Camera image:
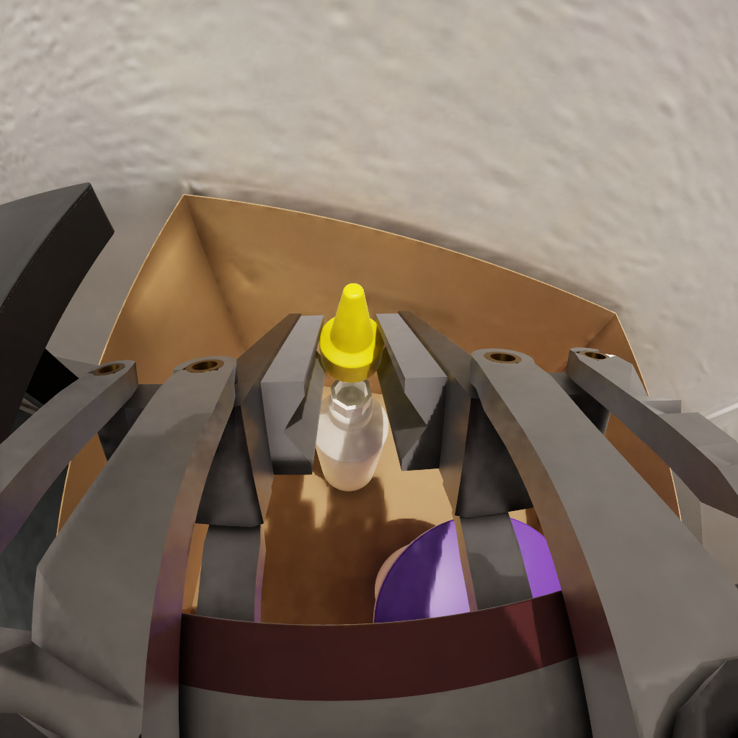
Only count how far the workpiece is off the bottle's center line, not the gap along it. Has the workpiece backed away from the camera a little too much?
Yes
